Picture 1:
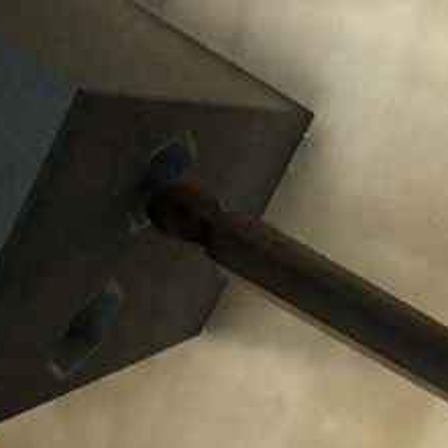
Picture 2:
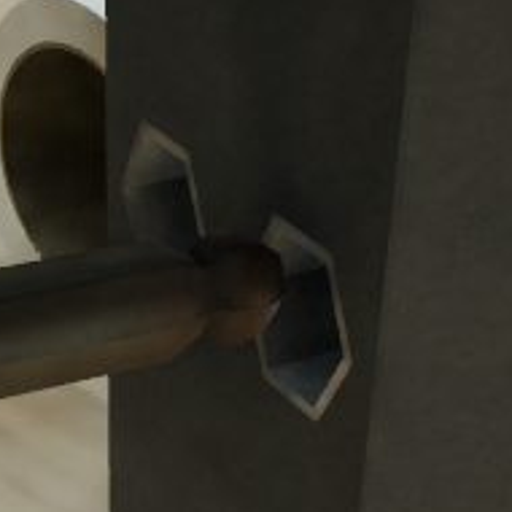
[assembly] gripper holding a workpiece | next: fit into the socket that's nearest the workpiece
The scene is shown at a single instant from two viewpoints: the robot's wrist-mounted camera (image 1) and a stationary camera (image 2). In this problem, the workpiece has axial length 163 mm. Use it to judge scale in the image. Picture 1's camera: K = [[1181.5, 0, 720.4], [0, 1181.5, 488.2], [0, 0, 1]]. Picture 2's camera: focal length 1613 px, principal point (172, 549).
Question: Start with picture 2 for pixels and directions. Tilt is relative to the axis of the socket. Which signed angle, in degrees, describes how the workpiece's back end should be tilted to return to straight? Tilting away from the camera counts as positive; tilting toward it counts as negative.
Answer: +2.7°

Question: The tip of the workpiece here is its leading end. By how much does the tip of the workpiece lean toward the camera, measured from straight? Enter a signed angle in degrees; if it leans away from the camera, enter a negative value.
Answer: -2.7°

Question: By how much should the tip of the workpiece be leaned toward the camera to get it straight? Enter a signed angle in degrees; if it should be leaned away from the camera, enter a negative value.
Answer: 2.7°

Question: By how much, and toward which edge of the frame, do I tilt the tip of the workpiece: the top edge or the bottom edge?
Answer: 2.6° toward the top edge

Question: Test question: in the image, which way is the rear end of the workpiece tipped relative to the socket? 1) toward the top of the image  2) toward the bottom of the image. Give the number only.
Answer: 1

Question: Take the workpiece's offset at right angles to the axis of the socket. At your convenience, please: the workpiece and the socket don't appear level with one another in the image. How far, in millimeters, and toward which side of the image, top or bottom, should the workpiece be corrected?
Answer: Toward the bottom, 4.0 mm

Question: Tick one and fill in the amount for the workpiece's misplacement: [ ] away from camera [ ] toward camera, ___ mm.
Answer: Toward camera, 0.6 mm

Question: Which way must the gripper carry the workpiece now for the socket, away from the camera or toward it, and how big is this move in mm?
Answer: Away from the camera, 0.6 mm.

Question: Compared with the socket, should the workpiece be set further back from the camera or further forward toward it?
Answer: Further back
